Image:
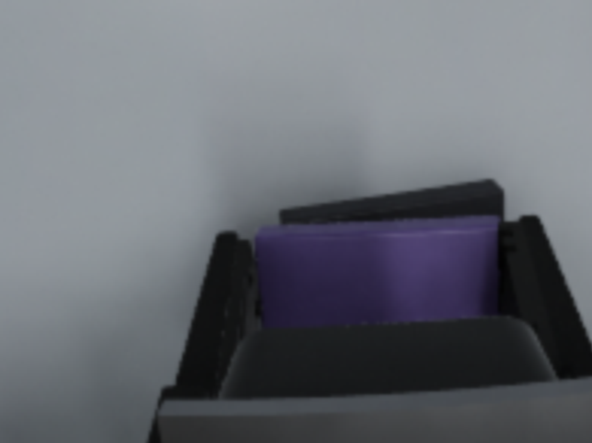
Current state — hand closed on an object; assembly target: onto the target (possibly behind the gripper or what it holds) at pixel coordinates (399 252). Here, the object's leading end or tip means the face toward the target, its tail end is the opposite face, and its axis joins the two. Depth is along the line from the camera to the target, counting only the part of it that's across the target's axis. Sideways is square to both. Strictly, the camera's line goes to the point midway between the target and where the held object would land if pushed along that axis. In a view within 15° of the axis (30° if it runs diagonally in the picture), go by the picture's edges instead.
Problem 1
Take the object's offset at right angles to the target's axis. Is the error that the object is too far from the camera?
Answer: No
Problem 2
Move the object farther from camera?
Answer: Yes
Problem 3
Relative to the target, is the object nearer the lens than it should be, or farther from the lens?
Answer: Nearer
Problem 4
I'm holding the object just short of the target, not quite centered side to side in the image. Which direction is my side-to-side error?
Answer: Leftward.
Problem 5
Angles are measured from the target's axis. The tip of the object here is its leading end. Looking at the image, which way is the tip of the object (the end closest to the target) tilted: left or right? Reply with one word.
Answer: right
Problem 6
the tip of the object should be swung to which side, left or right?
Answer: left
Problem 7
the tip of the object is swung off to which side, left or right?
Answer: right
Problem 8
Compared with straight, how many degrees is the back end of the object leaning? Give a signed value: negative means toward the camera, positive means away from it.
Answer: -9°
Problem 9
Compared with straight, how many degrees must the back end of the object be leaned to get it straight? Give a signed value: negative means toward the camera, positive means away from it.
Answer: +9°
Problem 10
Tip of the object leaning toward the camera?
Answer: No
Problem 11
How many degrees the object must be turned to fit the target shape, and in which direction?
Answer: 3° counterclockwise
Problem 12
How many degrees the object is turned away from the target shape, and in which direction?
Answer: 3° clockwise
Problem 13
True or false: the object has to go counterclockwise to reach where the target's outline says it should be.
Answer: True.
